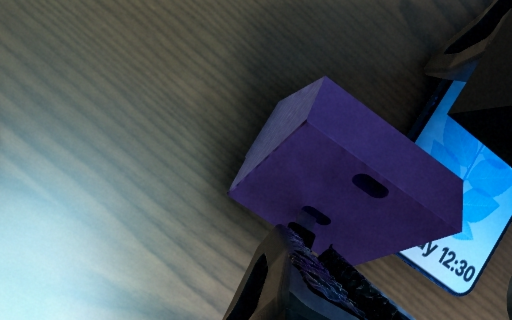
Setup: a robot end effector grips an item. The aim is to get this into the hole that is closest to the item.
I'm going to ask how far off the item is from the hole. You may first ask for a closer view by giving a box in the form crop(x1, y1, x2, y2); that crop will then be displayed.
crop(270, 160, 370, 260)
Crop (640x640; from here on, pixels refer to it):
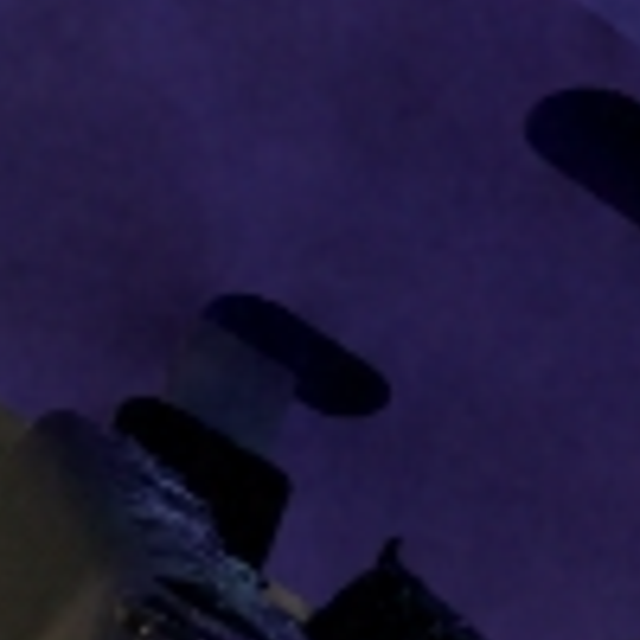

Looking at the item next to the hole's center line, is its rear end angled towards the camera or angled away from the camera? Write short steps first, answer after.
Leading end at x=243, y=349
10 mm back along its center line: x=187, y=492
If it were straight, that would be at x=197, y=483
The difference has a component of 14.0 px away from the camera
At about 8.22 px/mm, that's 14.0 / 8.22 = 1.7 mm
Its rear end leans asin(1.7 / 10) = 10° that way, so its leading end points towards the camera
=> Away

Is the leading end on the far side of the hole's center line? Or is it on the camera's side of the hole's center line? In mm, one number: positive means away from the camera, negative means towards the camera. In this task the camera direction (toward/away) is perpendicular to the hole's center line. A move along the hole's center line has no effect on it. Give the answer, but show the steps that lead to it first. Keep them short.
Leading end at x=243, y=349, hole at x=294, y=357
Gap along the axis ≈ 0.6 mm
Pushed straight in, it lands at x=246, y=342
Its miss has a component of 2.5 px away from the camera
Scale that way ≈ 8.75 px/mm
Offset = 2.5 / 8.75 = 0.3 mm
=> 0.3

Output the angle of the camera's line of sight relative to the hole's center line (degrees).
57

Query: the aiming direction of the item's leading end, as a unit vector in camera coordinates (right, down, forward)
[0.40, -0.79, 0.46]
